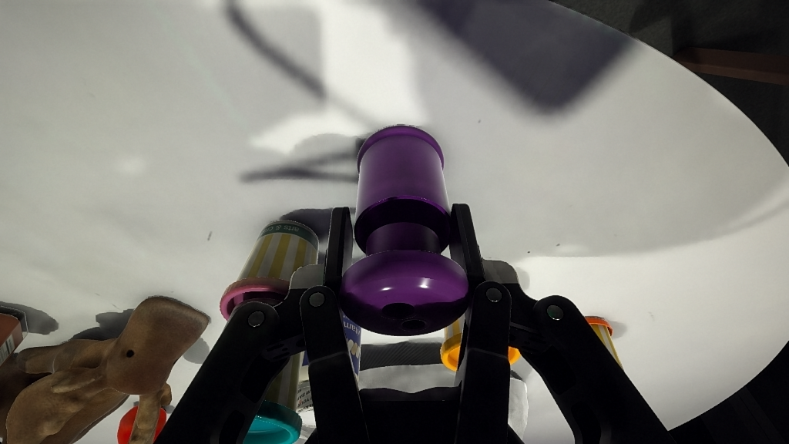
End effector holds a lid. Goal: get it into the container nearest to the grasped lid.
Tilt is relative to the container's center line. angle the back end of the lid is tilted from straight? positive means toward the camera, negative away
-7°
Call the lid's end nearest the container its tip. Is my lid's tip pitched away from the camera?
No.
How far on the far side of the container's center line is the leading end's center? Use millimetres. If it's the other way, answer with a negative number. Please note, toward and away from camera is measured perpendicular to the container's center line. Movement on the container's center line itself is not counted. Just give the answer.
-4.9
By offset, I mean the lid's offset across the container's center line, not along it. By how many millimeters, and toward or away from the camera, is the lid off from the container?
4.9 mm toward the camera.
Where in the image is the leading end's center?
[402, 245]
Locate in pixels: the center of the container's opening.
[403, 234]
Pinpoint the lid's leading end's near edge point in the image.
[401, 222]
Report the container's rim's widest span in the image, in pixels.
92 px
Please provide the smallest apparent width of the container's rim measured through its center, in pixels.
64 px
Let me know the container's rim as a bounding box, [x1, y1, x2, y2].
[358, 199, 449, 263]
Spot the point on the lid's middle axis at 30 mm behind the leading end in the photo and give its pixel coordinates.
[405, 316]
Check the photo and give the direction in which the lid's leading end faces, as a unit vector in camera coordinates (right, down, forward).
[-0.01, -0.77, 0.64]
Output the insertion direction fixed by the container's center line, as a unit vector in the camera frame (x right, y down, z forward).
[-0.02, -0.69, 0.72]
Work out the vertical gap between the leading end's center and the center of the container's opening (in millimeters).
11.0 mm
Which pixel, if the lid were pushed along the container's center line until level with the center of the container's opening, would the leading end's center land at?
[401, 226]
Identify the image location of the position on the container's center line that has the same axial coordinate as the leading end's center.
[404, 253]
